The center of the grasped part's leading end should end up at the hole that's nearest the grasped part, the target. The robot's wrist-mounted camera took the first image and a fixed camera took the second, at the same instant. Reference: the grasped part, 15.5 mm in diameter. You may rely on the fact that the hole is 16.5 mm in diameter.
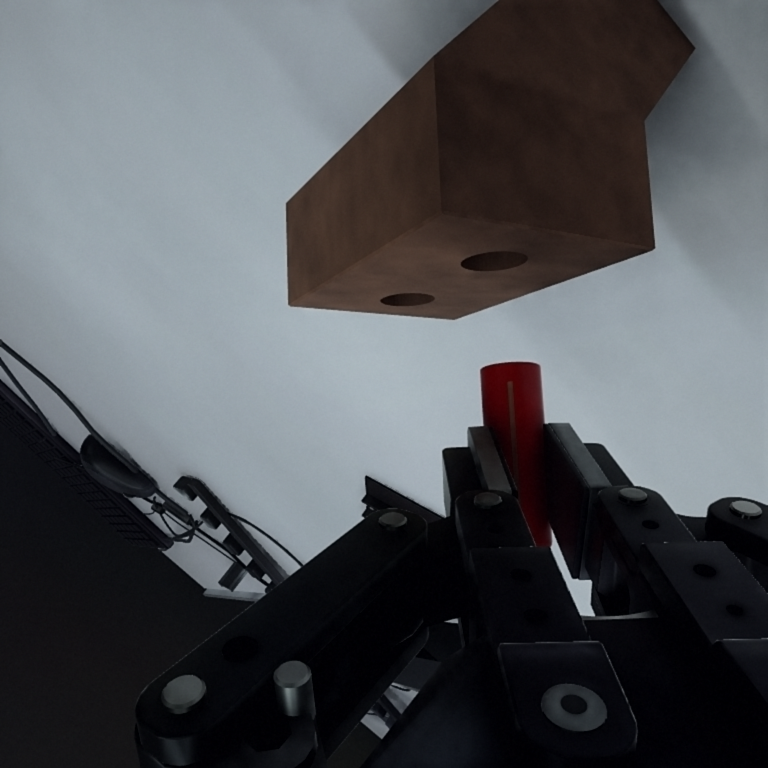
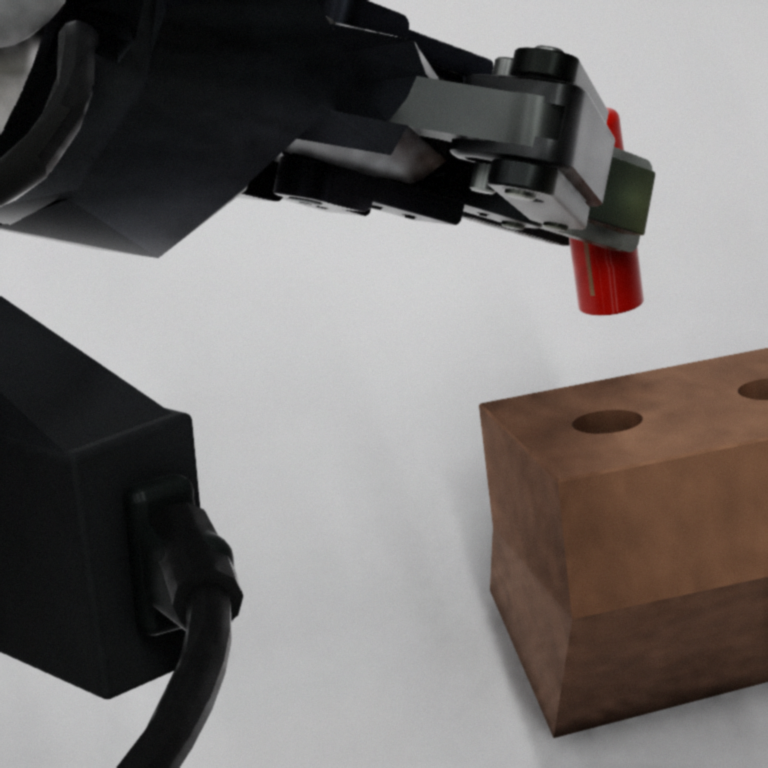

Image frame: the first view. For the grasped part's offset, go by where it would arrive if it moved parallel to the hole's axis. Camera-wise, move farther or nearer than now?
Nearer

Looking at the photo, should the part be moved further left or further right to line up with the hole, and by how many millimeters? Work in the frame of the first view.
Further left, 2.4 mm

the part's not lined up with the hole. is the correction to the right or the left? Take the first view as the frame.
to the left

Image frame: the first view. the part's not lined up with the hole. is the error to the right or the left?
to the right

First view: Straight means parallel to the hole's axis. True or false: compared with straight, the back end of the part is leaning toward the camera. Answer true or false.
true

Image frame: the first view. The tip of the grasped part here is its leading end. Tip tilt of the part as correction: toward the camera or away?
As correction, the tip should be tilted 3.5° toward the camera.

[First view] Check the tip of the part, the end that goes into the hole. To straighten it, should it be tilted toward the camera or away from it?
Toward the camera
